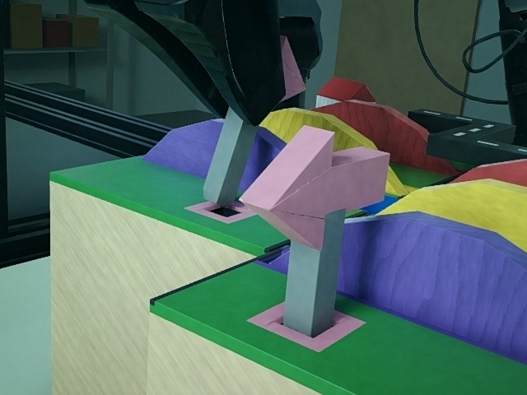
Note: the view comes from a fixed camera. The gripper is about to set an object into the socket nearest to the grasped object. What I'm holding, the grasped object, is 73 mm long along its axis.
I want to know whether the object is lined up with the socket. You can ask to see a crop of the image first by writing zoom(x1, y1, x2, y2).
zoom(160, 130, 270, 240)
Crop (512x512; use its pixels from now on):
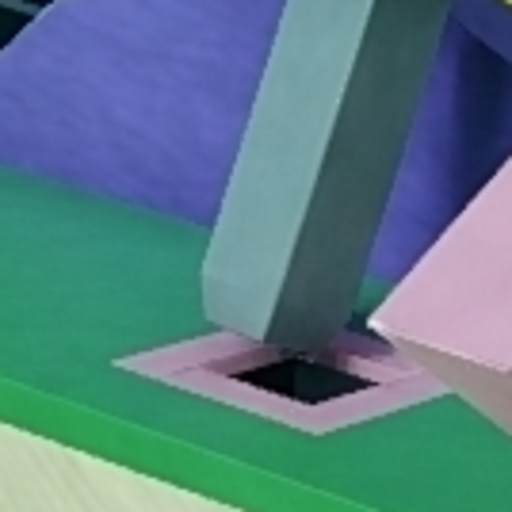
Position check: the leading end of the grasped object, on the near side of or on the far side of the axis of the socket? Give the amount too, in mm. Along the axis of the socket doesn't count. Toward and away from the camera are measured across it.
Far side, 2.8 mm
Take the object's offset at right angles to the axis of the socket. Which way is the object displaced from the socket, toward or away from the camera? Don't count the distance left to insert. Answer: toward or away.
away
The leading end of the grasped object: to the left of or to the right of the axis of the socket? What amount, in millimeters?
Left, 3.9 mm
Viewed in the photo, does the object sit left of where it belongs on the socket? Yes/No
Yes
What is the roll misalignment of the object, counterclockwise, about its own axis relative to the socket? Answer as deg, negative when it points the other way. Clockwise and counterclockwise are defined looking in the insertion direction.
-5
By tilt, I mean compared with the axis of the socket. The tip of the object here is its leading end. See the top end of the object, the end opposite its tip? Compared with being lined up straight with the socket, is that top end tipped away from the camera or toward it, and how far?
Away from the camera, 13 degrees.
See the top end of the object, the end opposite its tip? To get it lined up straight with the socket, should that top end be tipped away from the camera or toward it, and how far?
Toward the camera, 13 degrees.
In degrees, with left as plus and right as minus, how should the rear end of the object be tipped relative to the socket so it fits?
+14°
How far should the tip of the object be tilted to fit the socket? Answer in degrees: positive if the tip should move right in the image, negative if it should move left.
+14°
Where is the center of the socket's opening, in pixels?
(303, 370)
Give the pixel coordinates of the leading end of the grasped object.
(261, 339)
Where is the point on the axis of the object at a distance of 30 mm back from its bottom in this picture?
(366, 12)
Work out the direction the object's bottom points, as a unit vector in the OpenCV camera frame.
[-0.31, 0.95, 0.05]
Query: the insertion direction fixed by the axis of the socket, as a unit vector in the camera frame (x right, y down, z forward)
[-0.08, 0.95, 0.29]
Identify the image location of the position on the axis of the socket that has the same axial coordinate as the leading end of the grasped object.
(305, 351)
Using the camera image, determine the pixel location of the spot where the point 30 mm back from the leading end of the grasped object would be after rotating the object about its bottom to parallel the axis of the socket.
(282, 3)
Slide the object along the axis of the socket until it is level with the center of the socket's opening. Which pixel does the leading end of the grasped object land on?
(260, 357)
